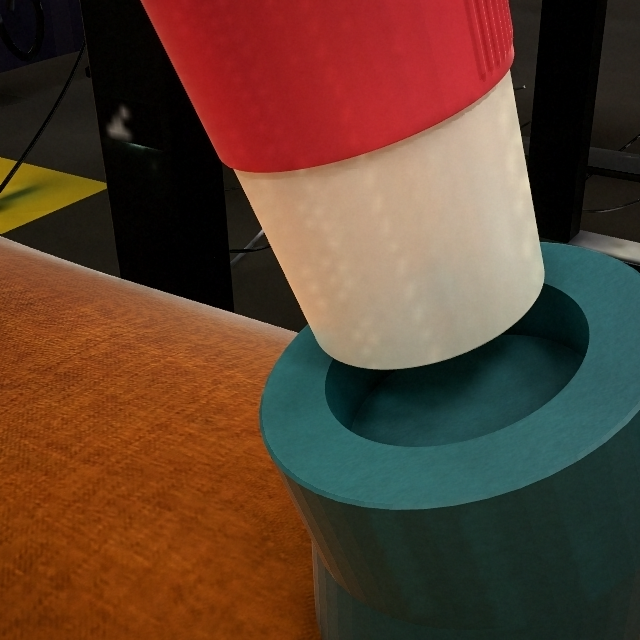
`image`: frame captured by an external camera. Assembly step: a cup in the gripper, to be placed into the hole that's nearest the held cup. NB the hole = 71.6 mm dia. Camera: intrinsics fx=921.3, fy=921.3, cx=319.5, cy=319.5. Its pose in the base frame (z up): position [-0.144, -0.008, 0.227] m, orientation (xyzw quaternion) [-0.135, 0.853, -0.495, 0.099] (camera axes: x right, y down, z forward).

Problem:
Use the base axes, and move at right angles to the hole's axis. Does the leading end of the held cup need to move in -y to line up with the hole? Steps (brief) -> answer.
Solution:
Move right ≈ 1.8 mm, along [-0.88, -0.36, 0.30]
Move away from the camera ≈ -26.6 mm, along [0.38, -0.92, 0.03]
y: 1.8 × -0.36 + -26.6 × -0.92 = 23.8 mm
Answer: no

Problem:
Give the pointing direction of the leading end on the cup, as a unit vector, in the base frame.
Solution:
[-0.26, -0.13, -0.96]

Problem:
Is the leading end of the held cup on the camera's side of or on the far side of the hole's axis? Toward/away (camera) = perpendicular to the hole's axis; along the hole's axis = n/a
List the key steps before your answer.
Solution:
Leading end at (426, 297), hole at (451, 353)
Gap along the axis ≈ 2.8 mm
Pushed straight in, it lands at (429, 305)
Its miss has a component of 52.4 px away from the camera
Scale that way ≈ 1.97 px/mm
Offset = 52.4 / 1.97 = 26.6 mm
Answer: far side

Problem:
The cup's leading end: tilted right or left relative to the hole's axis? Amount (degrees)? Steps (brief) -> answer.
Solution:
Leading end at (426, 297)
50 mm back along its center line: (376, 142)
If it were straight, that would be at (374, 143)
The difference has a component of 1.5 px right
At about 3.83 px/mm, that's 1.5 / 3.83 = 0.4 mm
Its tail end leans asin(0.4 / 50) = 0° that way
Answer: 0°

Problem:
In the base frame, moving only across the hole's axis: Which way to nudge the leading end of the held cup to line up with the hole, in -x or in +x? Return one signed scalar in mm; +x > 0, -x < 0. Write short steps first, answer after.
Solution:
Move right ≈ 1.8 mm, along [-0.88, -0.36, 0.30]
Move away from the camera ≈ -26.6 mm, along [0.38, -0.92, 0.03]
x: 1.8 × -0.88 + -26.6 × 0.38 = -11.7 mm
Answer: -11.7

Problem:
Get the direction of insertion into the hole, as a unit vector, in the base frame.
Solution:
[-0.26, -0.14, -0.95]

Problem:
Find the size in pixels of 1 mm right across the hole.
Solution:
3.8
